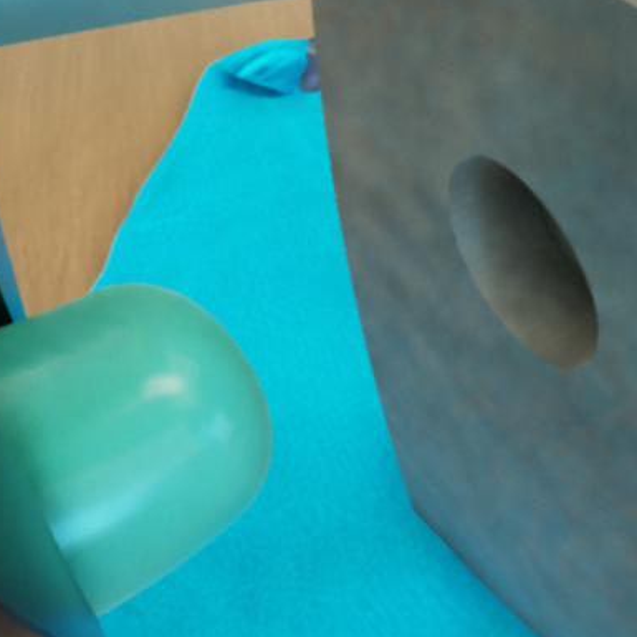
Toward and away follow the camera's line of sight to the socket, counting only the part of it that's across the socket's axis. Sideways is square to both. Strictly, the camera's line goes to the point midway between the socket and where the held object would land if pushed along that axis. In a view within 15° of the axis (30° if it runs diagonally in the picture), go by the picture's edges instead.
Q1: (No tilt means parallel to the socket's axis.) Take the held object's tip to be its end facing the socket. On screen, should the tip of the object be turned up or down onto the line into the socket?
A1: up
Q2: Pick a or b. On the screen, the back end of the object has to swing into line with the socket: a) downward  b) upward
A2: a
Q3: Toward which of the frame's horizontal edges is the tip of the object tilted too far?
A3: Toward the bottom edge
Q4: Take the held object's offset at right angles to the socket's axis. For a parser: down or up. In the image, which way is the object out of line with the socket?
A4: up
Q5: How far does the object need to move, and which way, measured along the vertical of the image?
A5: 1.5 mm toward the bottom
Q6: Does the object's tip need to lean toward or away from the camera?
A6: It needs to lean away from the camera.
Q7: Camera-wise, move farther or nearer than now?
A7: Nearer
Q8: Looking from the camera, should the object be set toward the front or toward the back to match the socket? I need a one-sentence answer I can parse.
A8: It should be set toward the front.
